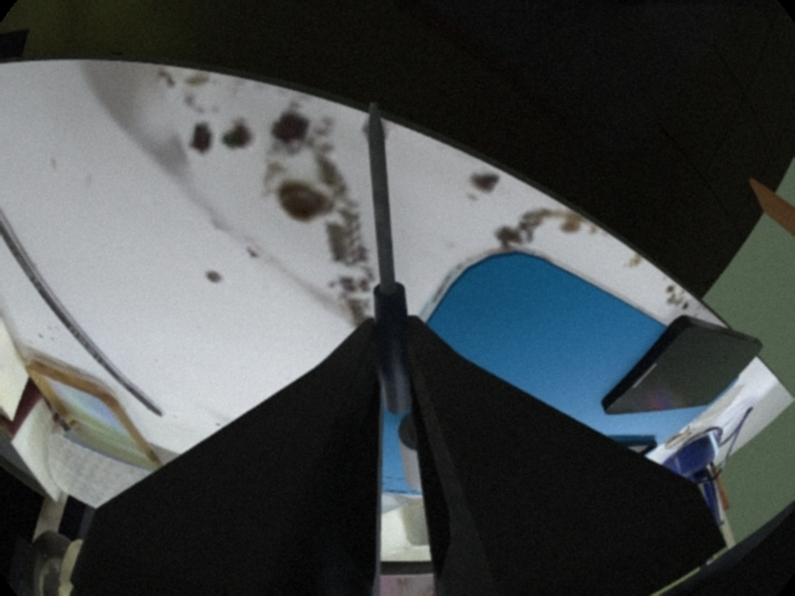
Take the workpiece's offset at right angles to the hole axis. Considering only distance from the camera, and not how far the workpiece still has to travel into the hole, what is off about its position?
It is too far from the camera
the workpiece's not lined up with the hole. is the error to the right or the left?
to the left
